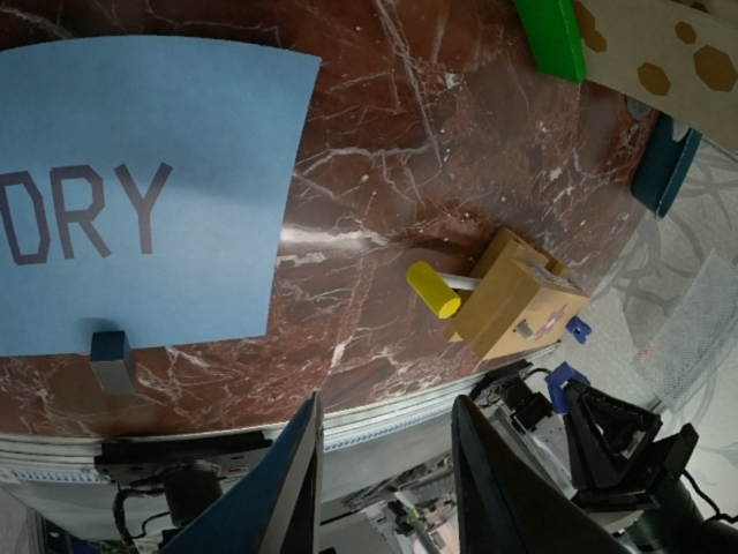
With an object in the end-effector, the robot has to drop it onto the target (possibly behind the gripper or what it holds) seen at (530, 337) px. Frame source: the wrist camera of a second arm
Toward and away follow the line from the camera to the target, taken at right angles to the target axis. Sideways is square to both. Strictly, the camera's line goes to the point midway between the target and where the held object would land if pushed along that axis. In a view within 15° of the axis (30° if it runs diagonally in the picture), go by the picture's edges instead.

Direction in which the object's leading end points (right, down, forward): [-0.46, -0.71, 0.53]
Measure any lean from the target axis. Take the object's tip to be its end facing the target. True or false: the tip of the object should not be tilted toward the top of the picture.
True
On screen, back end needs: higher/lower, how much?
Higher, 5.1°
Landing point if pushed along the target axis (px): [527, 340]
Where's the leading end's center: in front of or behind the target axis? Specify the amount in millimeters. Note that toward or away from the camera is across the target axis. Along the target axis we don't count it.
Unclear from this view: somewhere between 16 mm in front and 1 mm behind. I'd look again from closer, or from another side.
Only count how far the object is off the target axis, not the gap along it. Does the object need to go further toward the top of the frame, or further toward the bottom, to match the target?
Further toward the top
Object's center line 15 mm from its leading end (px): [565, 385]
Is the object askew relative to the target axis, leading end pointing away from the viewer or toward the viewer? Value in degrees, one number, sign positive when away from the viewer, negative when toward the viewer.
-6.9
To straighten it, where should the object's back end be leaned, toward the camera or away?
It should be leaned toward the camera.
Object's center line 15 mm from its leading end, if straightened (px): [567, 383]
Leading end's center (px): [554, 369]
